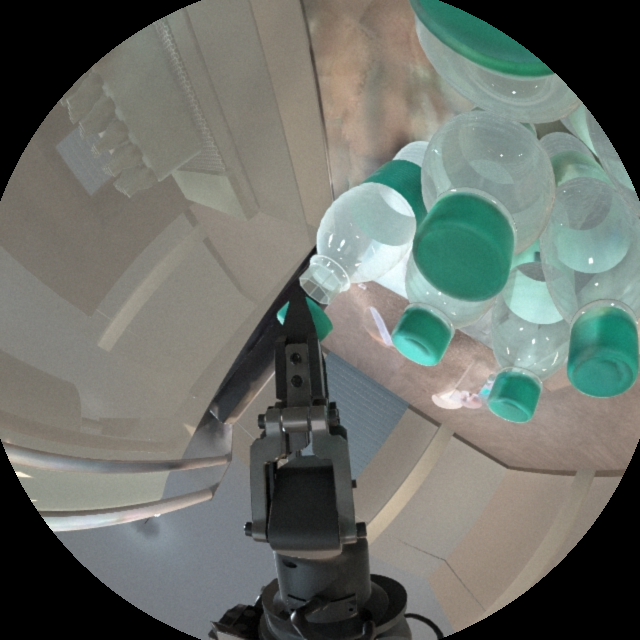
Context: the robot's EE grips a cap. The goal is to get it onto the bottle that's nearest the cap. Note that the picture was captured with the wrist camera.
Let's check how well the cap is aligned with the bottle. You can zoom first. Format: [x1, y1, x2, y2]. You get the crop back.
[260, 250, 370, 360]
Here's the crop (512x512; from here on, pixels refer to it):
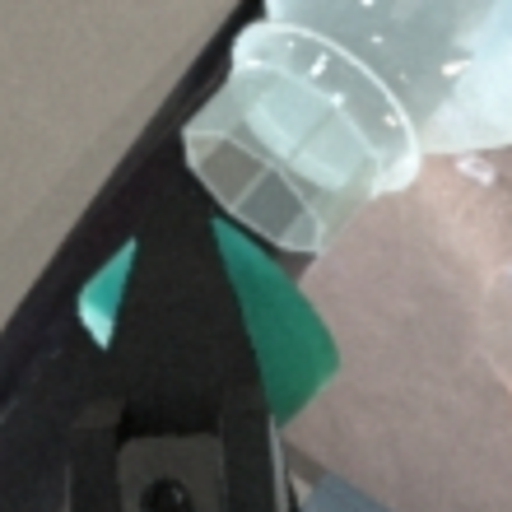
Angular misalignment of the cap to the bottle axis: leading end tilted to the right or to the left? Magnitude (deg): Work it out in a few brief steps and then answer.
Leading end at (252, 289)
10 mm back along its center line: (199, 343)
If it were straight, that would be at (204, 347)
The difference has a component of 6.7 px to the left
At about 7.84 px/mm, that's 6.7 / 7.84 = 0.9 mm
Its back end leans asin(0.9 / 10) = 5° that way, so its leading end points to the right
So: right, 5°
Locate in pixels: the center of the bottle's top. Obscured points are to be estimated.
(253, 192)
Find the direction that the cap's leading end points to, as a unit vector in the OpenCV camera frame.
[0.67, -0.69, 0.27]
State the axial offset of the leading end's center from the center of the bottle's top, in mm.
11.7 mm
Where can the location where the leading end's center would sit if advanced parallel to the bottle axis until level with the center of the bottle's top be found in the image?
(306, 224)
